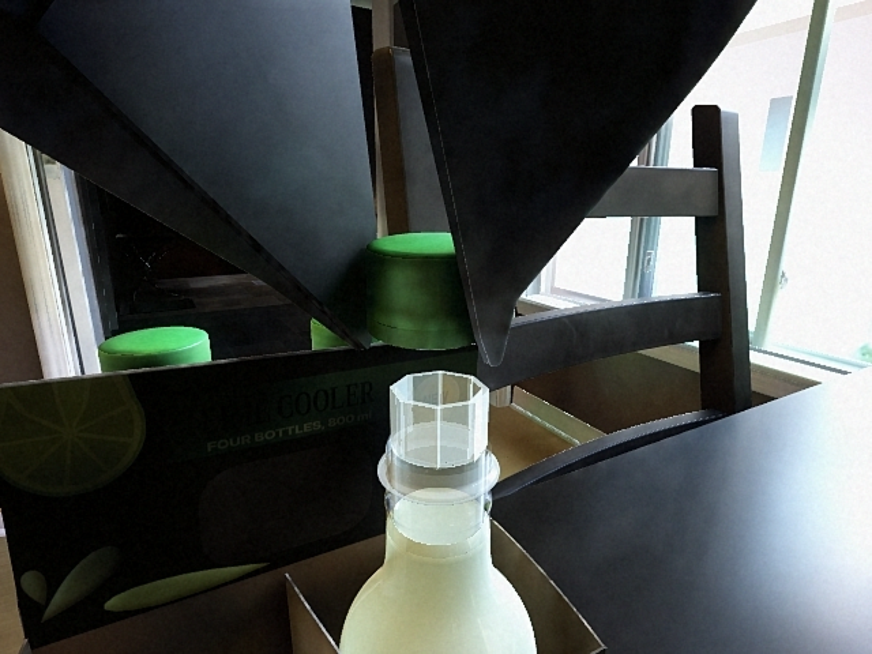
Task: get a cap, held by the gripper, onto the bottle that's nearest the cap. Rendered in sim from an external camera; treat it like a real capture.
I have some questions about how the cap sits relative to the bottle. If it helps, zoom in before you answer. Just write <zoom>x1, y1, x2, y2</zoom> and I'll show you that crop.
<zoom>280, 230, 520, 470</zoom>
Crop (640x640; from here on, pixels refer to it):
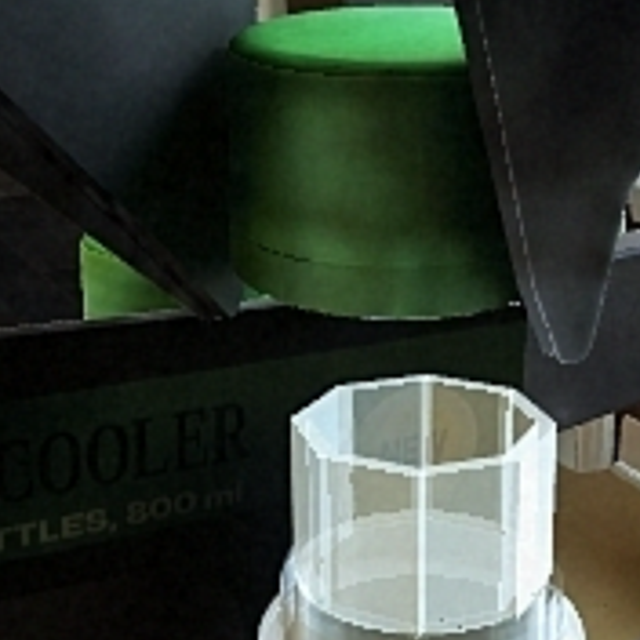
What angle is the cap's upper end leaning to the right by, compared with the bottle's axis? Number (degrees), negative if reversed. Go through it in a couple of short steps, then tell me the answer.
Leading end at (403, 253)
10 mm back along its center line: (402, 124)
If it were straight, that would be at (403, 121)
The difference has a component of 1.0 px to the left
At about 13.75 px/mm, that's 1.0 / 13.75 = 0.1 mm
Its upper end leans asin(0.1 / 10) = 1° that way, so its leading end points to the right
=> -1
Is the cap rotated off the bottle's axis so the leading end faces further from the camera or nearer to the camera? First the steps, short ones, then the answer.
If it were straight, the cap would be seen about 75° from end-on
It's seen about 70° from end-on
Its upper end leans 75 - 70 = 5° nearer to the camera, so its leading end points further from the camera
=> Further
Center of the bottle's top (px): (422, 420)
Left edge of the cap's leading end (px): (232, 254)
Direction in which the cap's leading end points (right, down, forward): [0.00, 0.94, 0.35]
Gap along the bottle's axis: 13.6 mm
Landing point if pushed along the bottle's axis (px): (403, 423)
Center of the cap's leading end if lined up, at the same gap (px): (422, 252)
